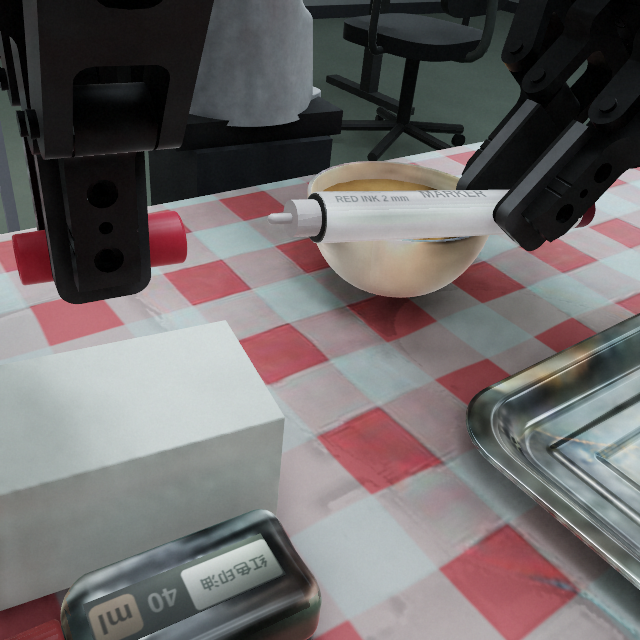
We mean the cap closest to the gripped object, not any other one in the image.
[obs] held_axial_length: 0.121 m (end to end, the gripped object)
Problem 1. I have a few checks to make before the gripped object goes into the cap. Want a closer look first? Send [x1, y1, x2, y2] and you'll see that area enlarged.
[50, 20, 380, 350]
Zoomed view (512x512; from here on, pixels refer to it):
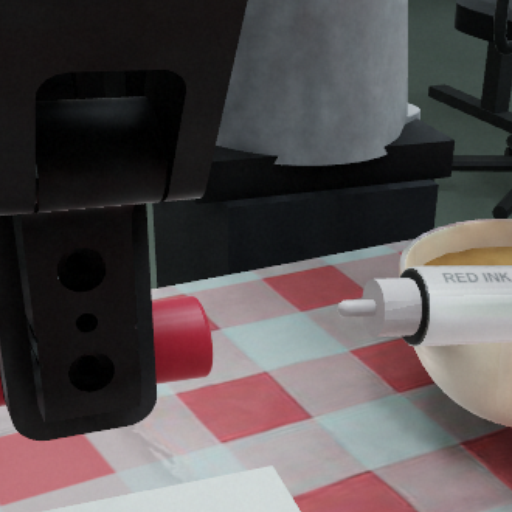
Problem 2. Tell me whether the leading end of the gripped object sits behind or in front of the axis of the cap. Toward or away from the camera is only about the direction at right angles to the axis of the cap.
In front
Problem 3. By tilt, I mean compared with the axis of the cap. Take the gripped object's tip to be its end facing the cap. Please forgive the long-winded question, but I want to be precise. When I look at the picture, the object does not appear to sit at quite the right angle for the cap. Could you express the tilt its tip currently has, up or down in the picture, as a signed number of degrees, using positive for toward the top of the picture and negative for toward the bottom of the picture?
+6°
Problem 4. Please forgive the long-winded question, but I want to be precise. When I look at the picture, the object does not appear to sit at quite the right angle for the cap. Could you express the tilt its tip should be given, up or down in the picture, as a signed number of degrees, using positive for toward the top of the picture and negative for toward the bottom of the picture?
-6°
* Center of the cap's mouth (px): [201, 336]
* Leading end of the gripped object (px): [337, 309]
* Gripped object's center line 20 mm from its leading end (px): [437, 306]
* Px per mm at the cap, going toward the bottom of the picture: 5.9
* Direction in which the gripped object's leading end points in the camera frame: [-0.90, 0.09, -0.43]
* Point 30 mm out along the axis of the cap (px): [359, 313]
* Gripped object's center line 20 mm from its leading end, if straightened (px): [435, 295]
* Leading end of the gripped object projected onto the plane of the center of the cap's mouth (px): [205, 328]
